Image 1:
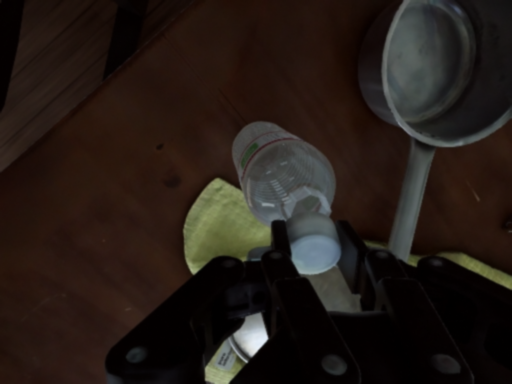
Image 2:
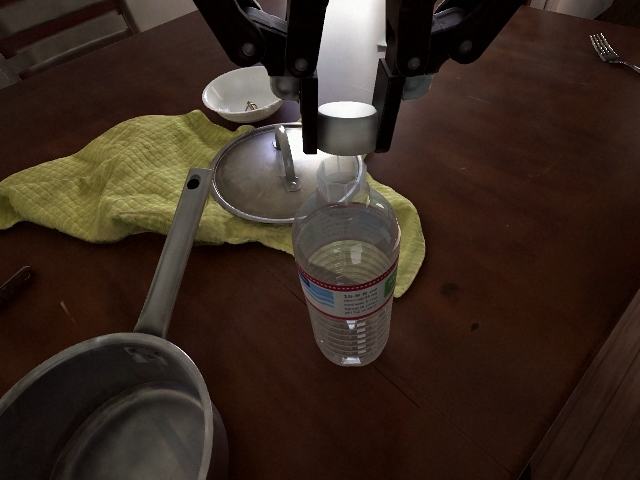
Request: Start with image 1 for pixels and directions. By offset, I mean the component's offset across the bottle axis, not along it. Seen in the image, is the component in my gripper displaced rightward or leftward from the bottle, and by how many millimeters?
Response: Leftward, 3.7 mm
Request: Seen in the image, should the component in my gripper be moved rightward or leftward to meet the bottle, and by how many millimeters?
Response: Rightward, 3.7 mm
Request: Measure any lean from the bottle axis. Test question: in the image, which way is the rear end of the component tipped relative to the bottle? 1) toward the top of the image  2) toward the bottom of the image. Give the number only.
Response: 2
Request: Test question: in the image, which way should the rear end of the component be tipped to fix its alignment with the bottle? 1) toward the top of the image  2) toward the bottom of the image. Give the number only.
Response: 1
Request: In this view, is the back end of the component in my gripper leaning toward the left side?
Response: Yes
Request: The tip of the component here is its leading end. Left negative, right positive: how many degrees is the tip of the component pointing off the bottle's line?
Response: 7°
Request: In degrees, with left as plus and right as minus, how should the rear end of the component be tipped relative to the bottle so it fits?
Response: -7°
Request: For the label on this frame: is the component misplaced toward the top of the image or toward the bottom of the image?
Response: Bottom
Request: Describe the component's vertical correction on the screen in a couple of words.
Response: Move it up
